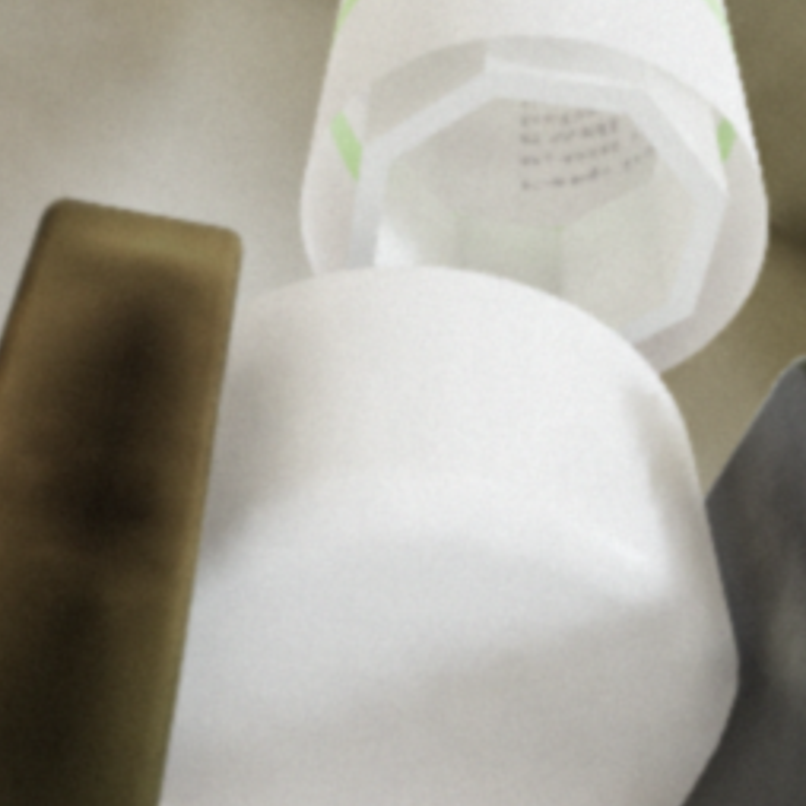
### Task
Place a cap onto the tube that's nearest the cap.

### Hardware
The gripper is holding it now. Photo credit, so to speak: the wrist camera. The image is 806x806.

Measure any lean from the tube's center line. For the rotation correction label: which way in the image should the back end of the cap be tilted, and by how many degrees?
Left, 3°

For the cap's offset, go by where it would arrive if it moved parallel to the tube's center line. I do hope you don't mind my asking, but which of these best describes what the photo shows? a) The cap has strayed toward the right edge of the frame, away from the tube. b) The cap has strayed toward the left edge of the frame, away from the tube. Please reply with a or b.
b

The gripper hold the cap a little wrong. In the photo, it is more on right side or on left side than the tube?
Left side

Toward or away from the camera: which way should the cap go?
Toward the camera

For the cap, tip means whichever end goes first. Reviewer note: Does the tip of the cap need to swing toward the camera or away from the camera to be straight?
The tip needs to swing 4° toward the camera.
